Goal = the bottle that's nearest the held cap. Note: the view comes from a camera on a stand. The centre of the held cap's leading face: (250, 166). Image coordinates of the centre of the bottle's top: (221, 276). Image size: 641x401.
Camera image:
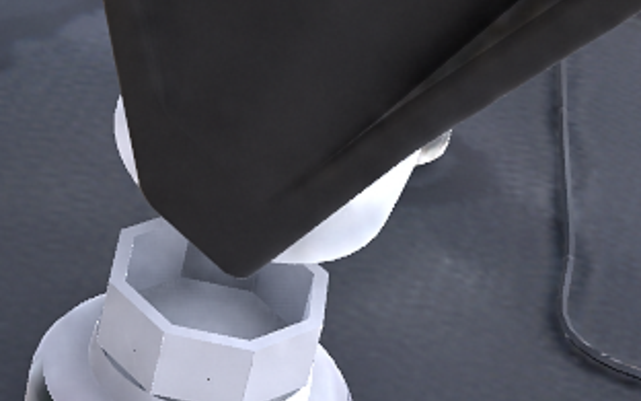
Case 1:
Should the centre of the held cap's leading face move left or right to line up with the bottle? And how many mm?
left, 0.3 mm
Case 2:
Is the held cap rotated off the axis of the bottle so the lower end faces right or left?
left
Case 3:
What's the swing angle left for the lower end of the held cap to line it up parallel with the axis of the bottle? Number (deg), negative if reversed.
-9
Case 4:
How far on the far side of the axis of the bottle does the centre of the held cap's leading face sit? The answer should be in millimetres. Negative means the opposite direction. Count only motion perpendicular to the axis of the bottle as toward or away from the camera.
2.2
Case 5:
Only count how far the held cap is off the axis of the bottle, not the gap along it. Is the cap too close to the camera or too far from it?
Too far
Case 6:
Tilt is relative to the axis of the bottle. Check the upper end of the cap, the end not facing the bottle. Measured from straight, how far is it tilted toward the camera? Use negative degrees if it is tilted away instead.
8°
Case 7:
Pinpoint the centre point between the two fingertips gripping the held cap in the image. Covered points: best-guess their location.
(246, 151)
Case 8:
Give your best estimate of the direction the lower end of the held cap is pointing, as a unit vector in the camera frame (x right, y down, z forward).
[-0.39, 0.68, 0.63]
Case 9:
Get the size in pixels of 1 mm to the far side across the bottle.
6.2
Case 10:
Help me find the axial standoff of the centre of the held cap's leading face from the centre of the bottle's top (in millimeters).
11.6 mm
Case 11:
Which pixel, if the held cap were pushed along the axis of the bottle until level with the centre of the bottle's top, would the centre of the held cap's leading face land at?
(227, 264)
